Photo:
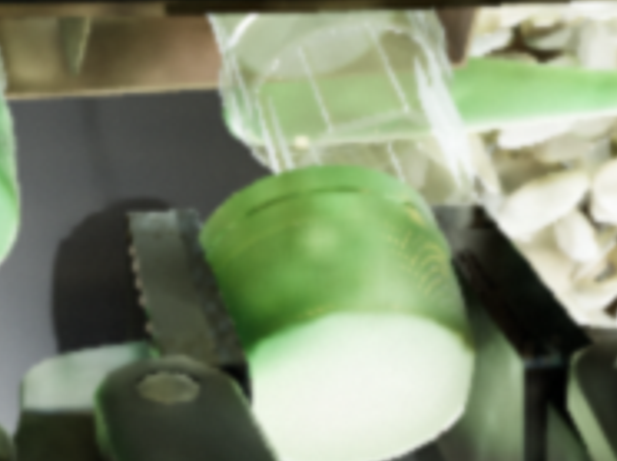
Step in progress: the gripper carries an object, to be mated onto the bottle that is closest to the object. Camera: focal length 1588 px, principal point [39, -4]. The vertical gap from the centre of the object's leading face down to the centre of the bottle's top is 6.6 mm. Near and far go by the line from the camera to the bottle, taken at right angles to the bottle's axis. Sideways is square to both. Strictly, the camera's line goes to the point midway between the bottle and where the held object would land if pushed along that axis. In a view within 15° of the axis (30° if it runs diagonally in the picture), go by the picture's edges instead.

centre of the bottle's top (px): [379, 182]
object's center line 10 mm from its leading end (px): [332, 328]
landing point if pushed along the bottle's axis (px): [298, 207]
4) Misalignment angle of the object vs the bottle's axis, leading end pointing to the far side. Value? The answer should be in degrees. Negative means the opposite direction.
0
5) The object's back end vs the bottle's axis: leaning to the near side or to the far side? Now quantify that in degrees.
0 degrees
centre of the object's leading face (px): [314, 251]
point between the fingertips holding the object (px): [300, 295]
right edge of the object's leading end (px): [435, 217]
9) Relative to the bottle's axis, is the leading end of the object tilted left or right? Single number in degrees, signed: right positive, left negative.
4
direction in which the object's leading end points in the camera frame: [-0.05, -0.62, 0.79]
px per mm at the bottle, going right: 9.7
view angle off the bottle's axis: 47 degrees
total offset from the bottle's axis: 9 mm
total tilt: 4 degrees
